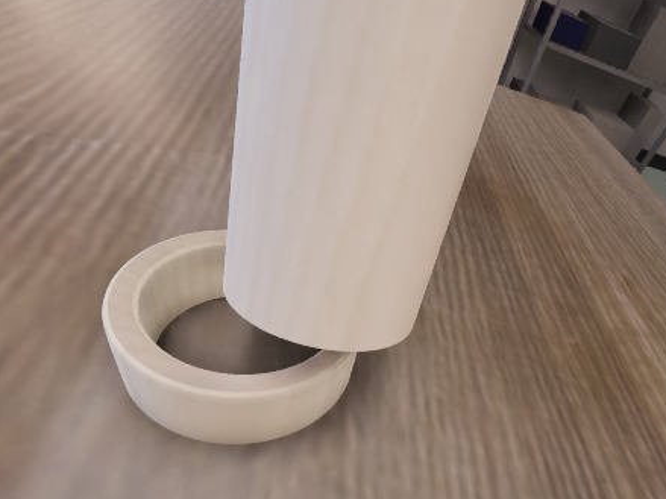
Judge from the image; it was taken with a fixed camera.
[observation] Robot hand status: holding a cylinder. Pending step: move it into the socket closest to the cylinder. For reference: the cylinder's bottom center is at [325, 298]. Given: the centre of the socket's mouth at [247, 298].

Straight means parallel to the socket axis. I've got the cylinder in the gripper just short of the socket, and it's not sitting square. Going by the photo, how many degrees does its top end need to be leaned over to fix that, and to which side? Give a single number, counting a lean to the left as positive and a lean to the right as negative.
4°

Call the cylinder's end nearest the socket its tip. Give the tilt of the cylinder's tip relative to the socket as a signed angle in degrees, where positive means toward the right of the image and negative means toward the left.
-4°

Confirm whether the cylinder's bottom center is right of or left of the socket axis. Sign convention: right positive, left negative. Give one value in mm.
12.4

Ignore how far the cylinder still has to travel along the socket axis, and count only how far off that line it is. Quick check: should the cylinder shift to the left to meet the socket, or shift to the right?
It should shift to the left.

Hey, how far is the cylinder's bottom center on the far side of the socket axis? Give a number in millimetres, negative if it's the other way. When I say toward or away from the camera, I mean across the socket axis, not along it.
-7.4

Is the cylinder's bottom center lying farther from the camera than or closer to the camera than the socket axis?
Closer

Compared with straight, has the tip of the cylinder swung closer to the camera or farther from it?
closer

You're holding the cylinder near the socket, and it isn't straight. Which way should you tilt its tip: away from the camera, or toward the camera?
away

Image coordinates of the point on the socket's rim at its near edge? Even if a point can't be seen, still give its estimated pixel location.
[235, 373]

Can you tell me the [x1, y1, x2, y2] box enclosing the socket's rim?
[134, 240, 341, 372]

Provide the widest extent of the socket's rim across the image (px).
207

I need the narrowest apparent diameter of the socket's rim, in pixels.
132

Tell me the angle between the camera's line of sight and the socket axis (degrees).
46

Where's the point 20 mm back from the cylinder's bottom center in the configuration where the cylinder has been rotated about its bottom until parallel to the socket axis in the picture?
[345, 186]

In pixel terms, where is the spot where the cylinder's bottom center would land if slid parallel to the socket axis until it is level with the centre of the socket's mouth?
[319, 334]

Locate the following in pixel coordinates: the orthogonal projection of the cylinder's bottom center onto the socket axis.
[247, 259]
